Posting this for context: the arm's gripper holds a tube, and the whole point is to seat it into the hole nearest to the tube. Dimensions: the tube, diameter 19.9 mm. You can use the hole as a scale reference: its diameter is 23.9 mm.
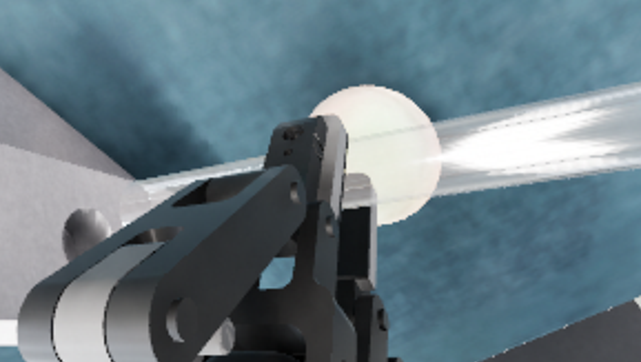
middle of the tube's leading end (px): (136, 209)
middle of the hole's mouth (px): (89, 240)
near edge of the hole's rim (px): (63, 250)
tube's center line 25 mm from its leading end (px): (191, 199)
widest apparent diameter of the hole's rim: 69 px
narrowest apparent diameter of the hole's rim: 51 px
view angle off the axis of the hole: 42.5 degrees
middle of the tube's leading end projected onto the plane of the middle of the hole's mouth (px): (110, 219)
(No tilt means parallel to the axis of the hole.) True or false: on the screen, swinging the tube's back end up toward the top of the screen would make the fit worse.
False
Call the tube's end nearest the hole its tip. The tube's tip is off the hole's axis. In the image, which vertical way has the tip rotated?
Up
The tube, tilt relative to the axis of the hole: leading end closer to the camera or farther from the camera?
closer
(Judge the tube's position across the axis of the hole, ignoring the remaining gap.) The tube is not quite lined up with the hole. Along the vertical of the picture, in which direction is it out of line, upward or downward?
Upward
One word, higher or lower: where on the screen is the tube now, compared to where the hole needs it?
higher
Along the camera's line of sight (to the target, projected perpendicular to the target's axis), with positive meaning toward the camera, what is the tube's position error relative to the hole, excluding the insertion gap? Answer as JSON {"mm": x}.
{"mm": -12.9}
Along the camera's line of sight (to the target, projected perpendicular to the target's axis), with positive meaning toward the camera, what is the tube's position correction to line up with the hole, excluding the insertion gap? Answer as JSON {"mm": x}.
{"mm": 12.9}
